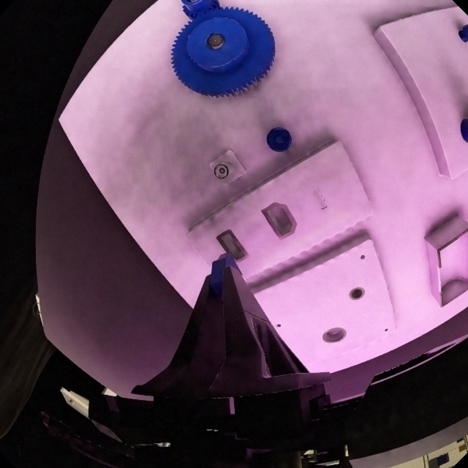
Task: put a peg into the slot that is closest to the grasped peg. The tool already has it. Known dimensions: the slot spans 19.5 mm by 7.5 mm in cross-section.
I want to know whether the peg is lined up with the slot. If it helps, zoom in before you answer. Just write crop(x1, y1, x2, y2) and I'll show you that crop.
crop(200, 210, 300, 310)
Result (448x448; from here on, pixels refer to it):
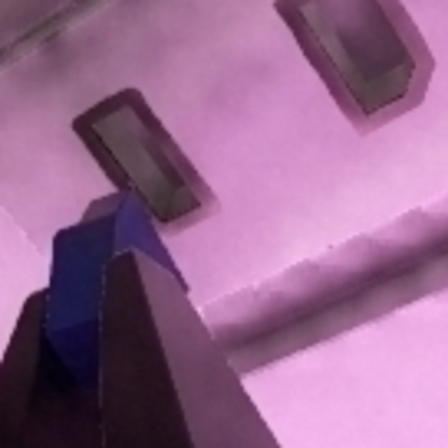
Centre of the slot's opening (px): [146, 166]
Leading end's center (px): [141, 245]
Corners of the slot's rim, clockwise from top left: [88, 126], [129, 103], [202, 205], [162, 225]
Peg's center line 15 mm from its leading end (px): [116, 305]
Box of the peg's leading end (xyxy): [90, 185, 190, 301]
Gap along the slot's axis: 10.6 mm
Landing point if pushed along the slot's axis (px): [155, 208]
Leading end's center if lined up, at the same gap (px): [130, 201]
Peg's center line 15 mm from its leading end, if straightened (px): [117, 306]

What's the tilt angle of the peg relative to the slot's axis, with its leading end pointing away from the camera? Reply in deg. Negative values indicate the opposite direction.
0

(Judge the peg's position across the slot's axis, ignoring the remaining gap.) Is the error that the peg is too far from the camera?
Yes

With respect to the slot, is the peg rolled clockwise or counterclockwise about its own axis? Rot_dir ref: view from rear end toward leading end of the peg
Clockwise

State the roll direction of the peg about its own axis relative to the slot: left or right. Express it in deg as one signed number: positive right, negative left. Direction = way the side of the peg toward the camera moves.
7

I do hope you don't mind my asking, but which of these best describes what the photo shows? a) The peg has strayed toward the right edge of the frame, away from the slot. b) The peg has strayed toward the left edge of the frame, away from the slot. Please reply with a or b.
a

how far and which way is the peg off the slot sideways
3.7 mm right
